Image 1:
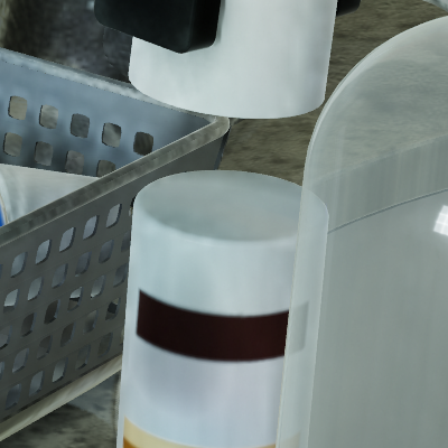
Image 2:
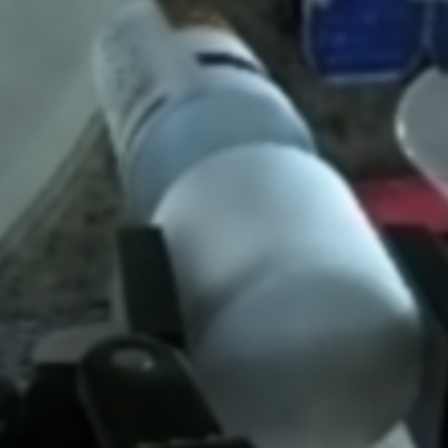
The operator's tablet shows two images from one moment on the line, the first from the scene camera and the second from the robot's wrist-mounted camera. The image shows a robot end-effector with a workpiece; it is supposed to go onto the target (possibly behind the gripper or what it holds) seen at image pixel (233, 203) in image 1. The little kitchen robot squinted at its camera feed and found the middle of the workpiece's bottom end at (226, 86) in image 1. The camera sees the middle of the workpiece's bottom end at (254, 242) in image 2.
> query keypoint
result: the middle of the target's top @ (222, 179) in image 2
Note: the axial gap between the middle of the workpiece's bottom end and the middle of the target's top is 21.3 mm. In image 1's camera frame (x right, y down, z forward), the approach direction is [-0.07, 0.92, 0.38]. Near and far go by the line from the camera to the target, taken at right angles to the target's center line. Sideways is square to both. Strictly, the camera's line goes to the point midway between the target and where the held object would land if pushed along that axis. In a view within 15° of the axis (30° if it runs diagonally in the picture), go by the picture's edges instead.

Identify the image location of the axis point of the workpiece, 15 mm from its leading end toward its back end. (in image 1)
(237, 3)
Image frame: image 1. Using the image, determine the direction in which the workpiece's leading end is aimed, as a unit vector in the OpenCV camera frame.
[-0.11, 0.93, 0.34]
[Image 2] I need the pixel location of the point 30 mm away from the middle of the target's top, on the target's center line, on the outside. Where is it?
(257, 252)
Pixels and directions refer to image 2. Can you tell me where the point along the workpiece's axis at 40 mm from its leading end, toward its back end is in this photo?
(300, 373)
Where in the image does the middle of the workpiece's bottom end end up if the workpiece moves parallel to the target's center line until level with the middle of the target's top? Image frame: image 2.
(229, 191)
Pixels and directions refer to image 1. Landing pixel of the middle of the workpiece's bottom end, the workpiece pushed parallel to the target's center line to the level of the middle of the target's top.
(217, 201)
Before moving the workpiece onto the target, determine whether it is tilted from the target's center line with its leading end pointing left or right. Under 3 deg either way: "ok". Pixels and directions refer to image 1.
ok
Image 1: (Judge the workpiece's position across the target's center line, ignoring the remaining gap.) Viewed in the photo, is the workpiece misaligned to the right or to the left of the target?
Left
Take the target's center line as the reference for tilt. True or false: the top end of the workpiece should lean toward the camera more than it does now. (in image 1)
True
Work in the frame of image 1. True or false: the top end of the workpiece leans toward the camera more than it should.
False
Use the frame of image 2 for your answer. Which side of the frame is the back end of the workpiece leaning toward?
Left
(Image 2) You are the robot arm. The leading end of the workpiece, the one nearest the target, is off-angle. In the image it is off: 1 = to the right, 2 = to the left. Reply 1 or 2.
1
